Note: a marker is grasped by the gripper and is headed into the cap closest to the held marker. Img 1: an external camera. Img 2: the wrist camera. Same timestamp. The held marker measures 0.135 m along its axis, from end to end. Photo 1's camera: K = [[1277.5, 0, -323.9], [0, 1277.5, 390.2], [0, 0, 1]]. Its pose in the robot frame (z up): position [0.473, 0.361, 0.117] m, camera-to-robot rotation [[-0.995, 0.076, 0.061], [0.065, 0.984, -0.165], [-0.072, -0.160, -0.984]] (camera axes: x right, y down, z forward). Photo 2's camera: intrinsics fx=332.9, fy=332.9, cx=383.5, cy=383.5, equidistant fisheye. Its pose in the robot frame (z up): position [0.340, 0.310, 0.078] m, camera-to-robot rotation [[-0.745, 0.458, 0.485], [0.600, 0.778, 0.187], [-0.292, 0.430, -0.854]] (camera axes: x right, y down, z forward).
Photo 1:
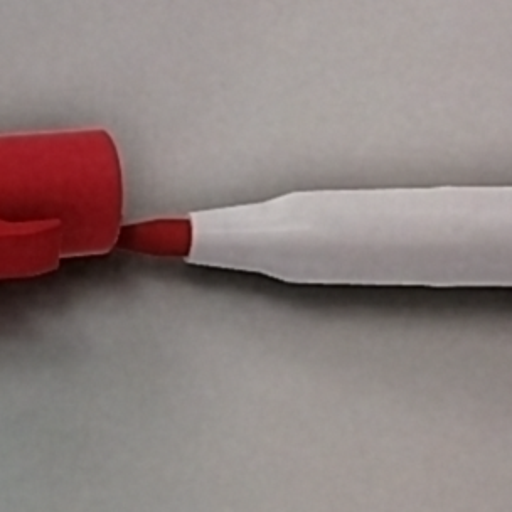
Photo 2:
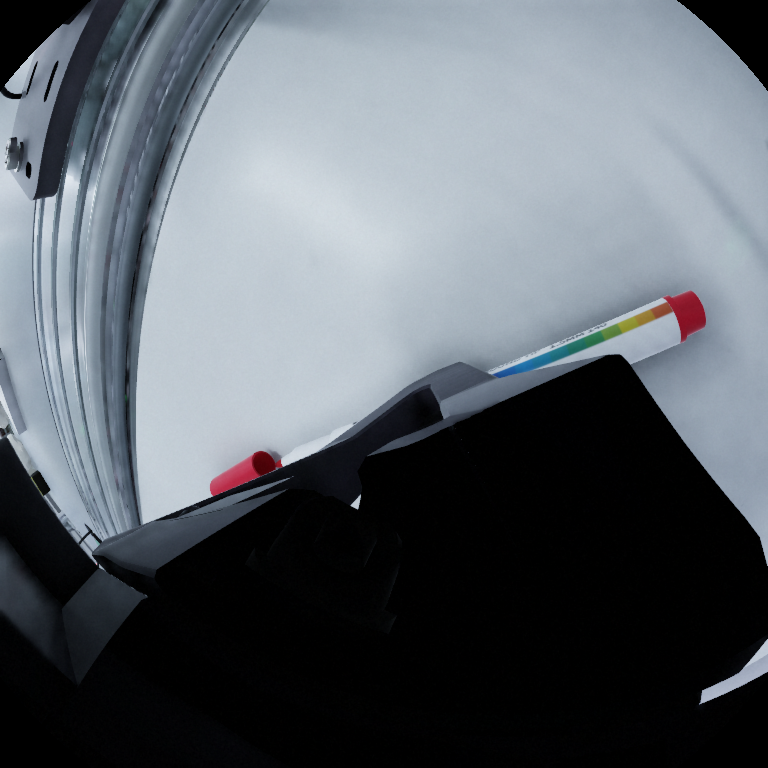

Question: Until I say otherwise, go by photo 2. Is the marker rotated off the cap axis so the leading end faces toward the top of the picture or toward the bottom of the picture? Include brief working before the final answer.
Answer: Leading end at (275, 465)
50 mm back along its center line: (378, 432)
If it were straight, that would be at (373, 410)
The difference has a component of 21.6 px toward the bottom of the picture
At about 3.58 px/mm, that's 21.6 / 3.58 = 6.0 mm
Its back end leans asin(6.0 / 50) = 7° that way, so its leading end points toward the top of the picture
So: up
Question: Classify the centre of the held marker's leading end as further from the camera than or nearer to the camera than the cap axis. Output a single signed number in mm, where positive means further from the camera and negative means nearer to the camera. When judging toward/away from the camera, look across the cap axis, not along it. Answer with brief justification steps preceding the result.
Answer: Photo 2: leading end at (275, 465), cap at (264, 464)
Photo 1: leading end at (109, 238), cap at (104, 190)
Let g be the gap along the axis, d the offset away from photo 2's camera, and s the offset downward in photo 2
s ≈ 2.5 mm
In photo 2 it looks 3.7 mm out along the axis: 0.6 g + 0.8 d - 0.01 s = 3.7
In photo 1 it looks 0.3 mm out along the axis: 0.96 g - 0.23 d + 0.14 s = 0.3
Solving: g = 0.9 mm, d = 4.0 mm
So: 4.0
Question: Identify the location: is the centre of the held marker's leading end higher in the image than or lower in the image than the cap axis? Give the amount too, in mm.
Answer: 2.5 mm lower
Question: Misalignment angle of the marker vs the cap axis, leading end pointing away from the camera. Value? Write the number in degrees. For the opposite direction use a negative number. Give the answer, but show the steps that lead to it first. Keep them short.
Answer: If it were straight, the marker would be seen about 38° from end-on
It's seen about 36° from end-on
Its back end leans 38 - 36 = 2° nearer to the camera, so its leading end points further from the camera
So: 2
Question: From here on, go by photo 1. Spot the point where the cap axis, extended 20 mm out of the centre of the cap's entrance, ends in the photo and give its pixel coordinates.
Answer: (337, 171)
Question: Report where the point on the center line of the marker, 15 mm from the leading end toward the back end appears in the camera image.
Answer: (286, 237)
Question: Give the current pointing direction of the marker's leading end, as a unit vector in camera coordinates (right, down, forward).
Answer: [-0.99, -0.01, 0.15]
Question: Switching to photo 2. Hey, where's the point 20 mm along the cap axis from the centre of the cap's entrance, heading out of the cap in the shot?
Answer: (295, 446)
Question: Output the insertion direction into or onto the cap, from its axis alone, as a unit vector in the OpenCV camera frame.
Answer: [-0.75, 0.46, 0.48]
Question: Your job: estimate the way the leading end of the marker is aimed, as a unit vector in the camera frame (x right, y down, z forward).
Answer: [-0.78, 0.34, 0.53]
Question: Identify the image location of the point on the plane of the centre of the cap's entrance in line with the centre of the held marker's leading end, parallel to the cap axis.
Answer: (274, 466)
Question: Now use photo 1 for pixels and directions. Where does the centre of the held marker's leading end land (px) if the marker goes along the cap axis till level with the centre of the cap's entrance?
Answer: (100, 238)
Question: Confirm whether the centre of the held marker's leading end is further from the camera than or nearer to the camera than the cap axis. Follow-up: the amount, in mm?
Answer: 2.2 mm further
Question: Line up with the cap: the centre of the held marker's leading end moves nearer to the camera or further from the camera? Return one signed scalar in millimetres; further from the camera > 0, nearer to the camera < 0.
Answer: -2.2
